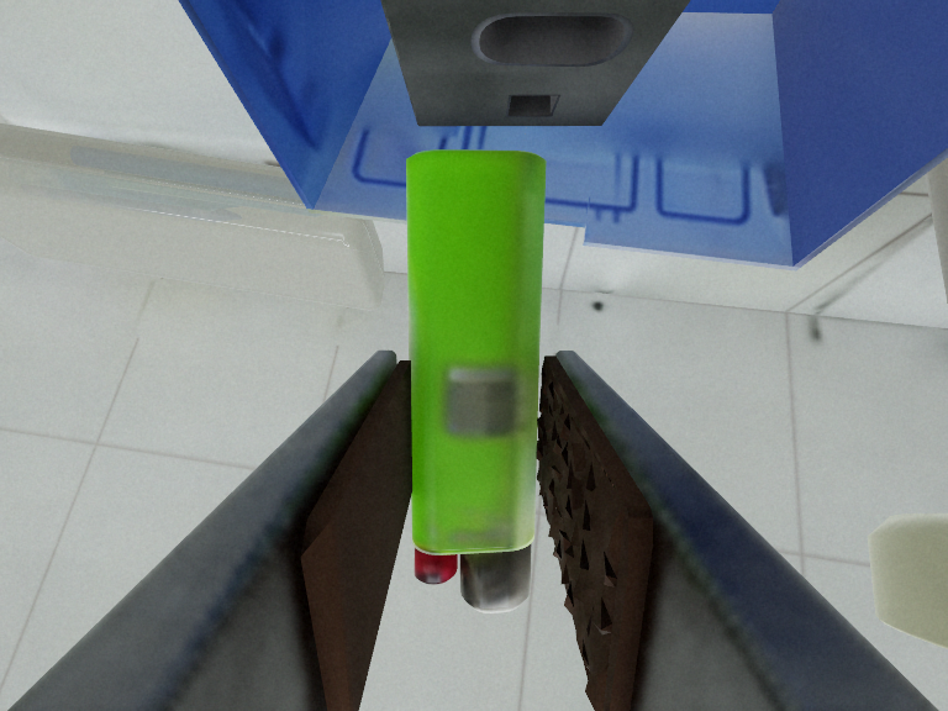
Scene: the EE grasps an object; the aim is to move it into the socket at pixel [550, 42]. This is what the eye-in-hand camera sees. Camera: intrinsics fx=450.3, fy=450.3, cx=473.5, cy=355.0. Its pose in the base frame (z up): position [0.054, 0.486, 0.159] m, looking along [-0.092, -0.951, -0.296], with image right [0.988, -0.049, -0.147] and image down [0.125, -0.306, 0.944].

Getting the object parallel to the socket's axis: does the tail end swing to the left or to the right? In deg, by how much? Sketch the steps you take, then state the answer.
Leading end at (476, 155)
50 mm back along its center line: (475, 426)
If it were straight, that would be at (477, 427)
The difference has a component of 1.5 px to the left
At about 5.19 px/mm, that's 1.5 / 5.19 = 0.3 mm
Its tail end leans asin(0.3 / 50) = 0° that way
Answer: 0°
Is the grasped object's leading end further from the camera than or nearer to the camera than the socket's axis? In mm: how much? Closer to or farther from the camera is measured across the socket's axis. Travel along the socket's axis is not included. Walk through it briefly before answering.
Leading end at (476, 155), socket at (550, 42)
Gap along the axis ≈ 21.5 mm
Pushed straight in, it lands at (475, 28)
Its miss has a component of 17.9 px nearer to the camera
Scale that way ≈ 3.33 px/mm
Offset = 17.9 / 3.33 = 5.4 mm
Answer: 5.4 mm nearer
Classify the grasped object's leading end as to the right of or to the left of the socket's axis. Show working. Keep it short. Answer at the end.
Leading end at (476, 155), socket at (550, 42)
Gap along the axis ≈ 21.5 mm
Pushed straight in, it lands at (475, 28)
Its miss has a component of 75.0 px to the left
Scale that way ≈ 5.58 px/mm
Offset = 75.0 / 5.58 = 13.4 mm
Answer: left
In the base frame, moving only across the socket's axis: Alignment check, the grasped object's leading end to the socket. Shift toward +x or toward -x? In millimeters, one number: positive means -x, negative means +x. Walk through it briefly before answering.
Move to the right ≈ 13.4 mm, along [0.99, 0.03, -0.12]
Move further from the camera ≈ 5.4 mm, along [-0.02, -0.91, -0.40]
x: 13.4 × 0.99 + 5.4 × -0.02 = 13.2 mm
Answer: -13.2
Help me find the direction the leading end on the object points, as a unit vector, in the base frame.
[-0.11, 0.41, -0.91]
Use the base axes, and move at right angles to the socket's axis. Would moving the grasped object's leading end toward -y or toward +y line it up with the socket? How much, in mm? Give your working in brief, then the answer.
Move to the right ≈ 13.4 mm, along [0.99, 0.03, -0.12]
Move further from the camera ≈ 5.4 mm, along [-0.02, -0.91, -0.40]
y: 13.4 × 0.03 + 5.4 × -0.91 = -4.5 mm
Answer: 4.5 mm -y
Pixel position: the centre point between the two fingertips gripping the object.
(475, 419)
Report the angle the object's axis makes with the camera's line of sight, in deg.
72
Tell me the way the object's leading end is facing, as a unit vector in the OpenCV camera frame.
[0.00, -0.99, -0.11]
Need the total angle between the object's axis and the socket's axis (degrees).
0
